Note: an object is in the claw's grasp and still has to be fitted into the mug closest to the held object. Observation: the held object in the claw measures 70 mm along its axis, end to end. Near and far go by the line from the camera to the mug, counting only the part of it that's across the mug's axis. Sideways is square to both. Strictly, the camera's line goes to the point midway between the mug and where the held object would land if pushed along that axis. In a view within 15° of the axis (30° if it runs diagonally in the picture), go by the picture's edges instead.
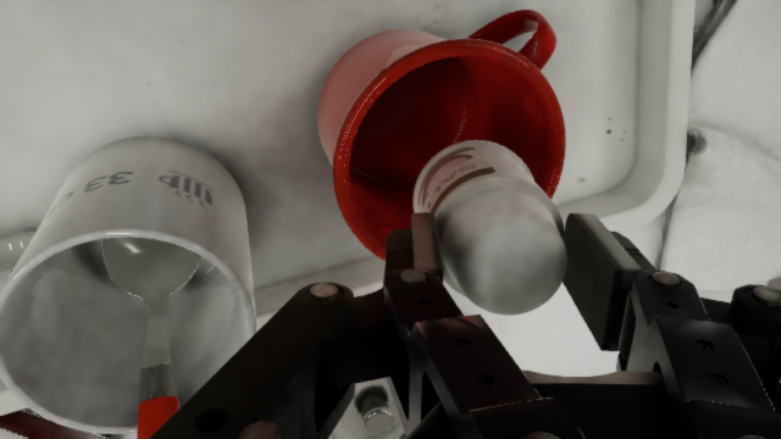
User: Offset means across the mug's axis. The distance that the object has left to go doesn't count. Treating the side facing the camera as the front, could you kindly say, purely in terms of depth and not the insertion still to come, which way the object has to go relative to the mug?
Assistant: Toward the front
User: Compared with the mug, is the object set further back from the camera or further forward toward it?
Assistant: Further back
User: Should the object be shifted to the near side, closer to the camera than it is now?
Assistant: Yes
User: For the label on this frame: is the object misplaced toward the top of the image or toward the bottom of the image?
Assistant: Bottom
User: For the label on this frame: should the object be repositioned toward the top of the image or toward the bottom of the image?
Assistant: Top
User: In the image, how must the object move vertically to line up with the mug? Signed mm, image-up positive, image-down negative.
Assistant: +4.4 mm
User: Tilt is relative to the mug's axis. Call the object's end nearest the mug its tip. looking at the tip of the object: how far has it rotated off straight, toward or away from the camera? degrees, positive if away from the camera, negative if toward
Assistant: +17°
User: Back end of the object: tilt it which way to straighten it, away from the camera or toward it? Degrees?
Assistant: Away from the camera, 17°
